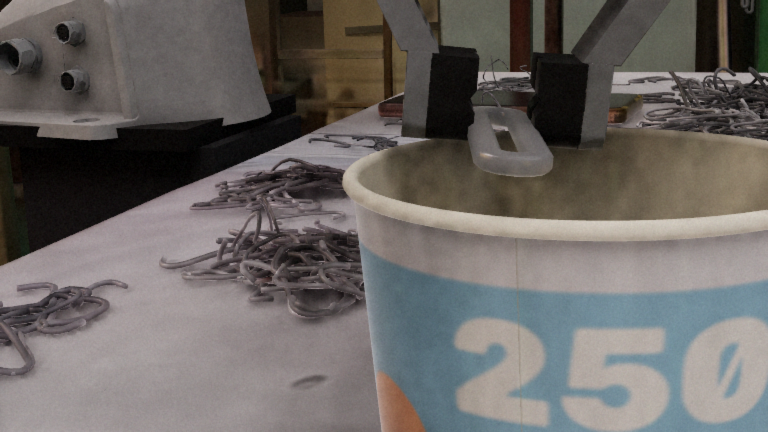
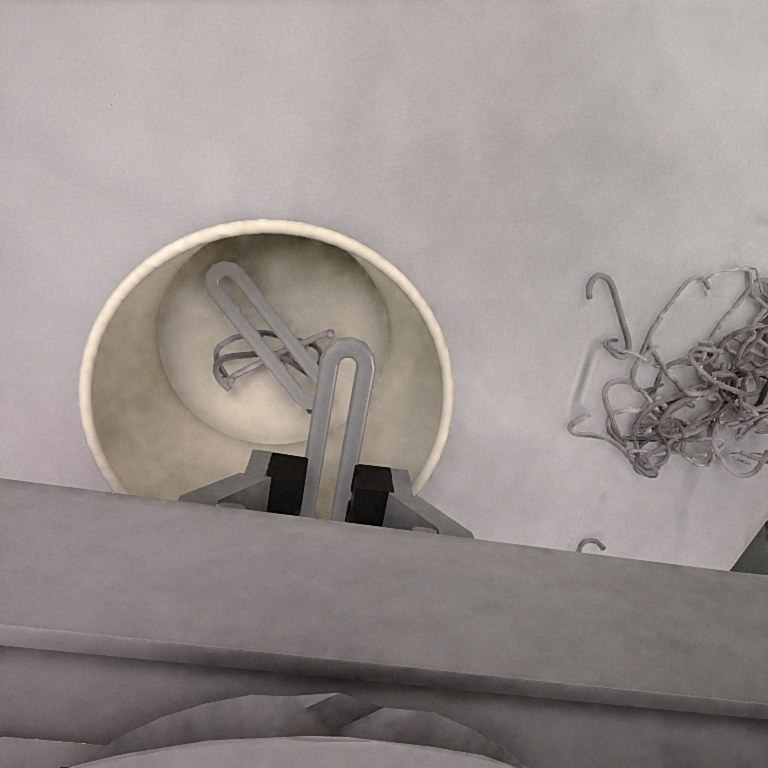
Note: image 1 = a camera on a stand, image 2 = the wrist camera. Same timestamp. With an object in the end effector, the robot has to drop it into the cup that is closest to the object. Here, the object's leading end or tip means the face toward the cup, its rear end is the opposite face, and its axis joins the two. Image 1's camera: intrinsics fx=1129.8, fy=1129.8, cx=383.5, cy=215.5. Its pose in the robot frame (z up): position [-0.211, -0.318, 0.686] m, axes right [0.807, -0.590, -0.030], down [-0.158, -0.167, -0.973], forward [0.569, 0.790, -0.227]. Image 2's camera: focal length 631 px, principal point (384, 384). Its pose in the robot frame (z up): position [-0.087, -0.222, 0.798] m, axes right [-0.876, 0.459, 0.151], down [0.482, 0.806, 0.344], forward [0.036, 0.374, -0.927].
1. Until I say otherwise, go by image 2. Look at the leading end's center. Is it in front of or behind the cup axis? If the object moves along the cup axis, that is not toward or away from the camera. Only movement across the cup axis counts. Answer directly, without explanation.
Behind

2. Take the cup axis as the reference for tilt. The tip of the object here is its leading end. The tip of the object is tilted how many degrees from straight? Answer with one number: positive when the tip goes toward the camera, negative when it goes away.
-2°

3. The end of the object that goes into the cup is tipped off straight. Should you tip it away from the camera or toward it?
toward

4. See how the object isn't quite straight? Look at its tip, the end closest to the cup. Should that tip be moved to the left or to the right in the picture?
Left

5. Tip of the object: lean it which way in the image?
Left
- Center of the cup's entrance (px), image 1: (590, 165)
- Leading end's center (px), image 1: (503, 146)
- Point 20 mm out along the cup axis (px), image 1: (591, 61)
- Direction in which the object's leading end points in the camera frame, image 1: [-0.07, 0.97, 0.24]
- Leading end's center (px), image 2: (333, 445)
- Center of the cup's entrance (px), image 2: (274, 410)
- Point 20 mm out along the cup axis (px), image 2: (274, 443)
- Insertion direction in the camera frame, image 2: [-0.15, -0.34, 0.93]
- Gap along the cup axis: 2.9 mm
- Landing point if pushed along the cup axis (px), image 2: (333, 440)
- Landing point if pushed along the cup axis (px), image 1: (503, 161)

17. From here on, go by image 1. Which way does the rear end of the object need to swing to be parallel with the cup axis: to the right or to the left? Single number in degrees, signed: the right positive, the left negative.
-6

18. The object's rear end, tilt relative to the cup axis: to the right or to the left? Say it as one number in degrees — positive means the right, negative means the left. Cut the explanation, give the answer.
+6
